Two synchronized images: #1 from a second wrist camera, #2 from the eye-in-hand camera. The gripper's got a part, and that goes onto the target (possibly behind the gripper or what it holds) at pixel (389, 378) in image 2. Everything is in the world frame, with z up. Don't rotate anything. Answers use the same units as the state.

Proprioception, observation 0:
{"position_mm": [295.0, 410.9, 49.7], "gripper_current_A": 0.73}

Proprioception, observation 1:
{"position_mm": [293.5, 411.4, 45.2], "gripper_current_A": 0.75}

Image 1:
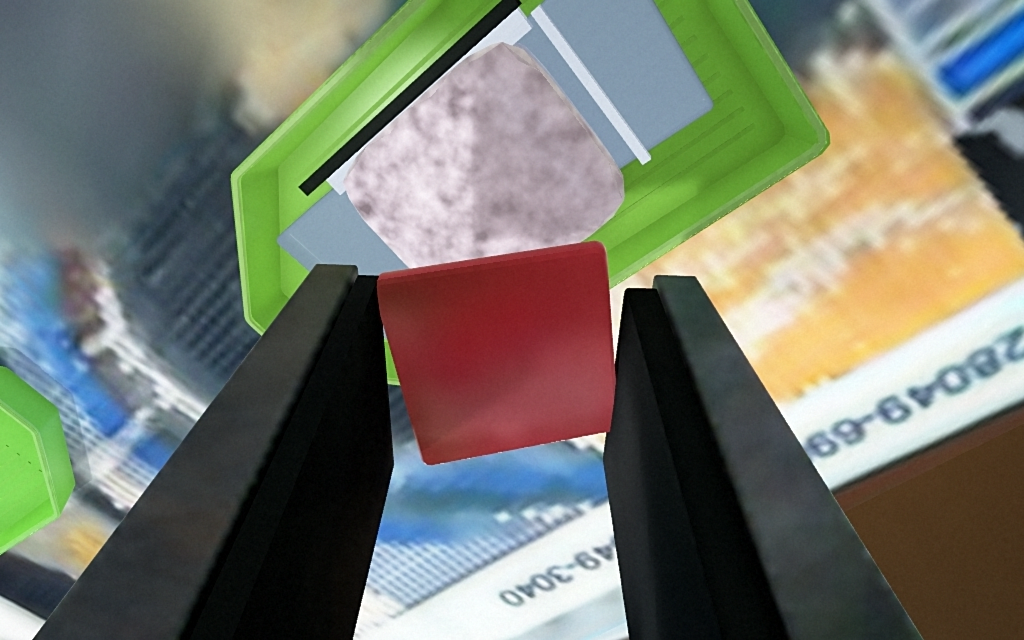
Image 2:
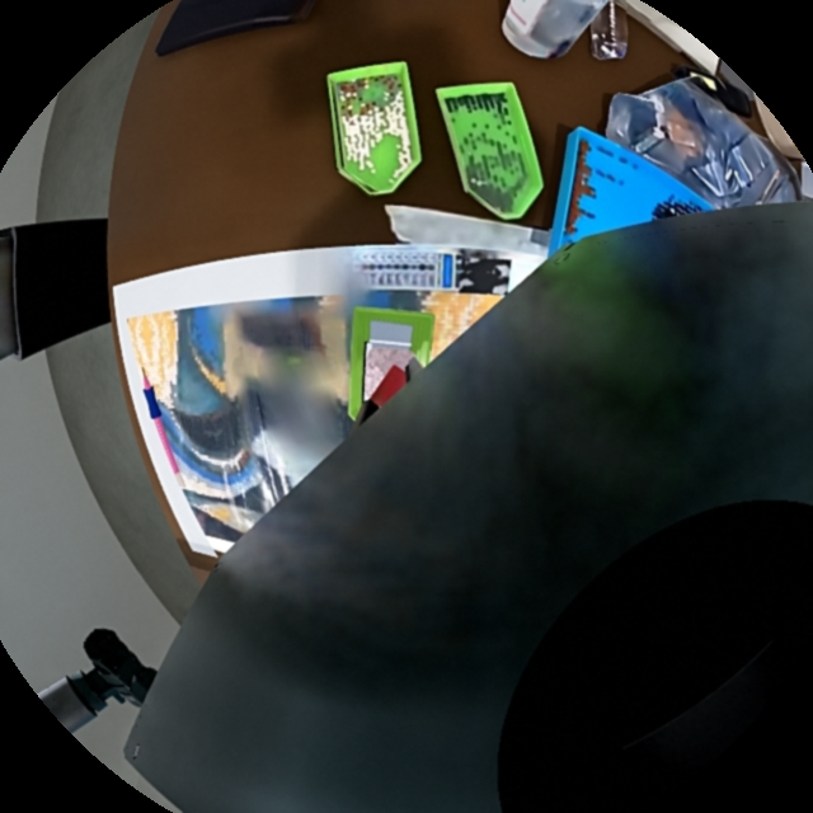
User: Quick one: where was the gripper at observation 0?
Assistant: [295.0, 410.9, 49.7]

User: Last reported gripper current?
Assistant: 0.75 A

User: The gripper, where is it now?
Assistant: [293.5, 411.4, 45.2]
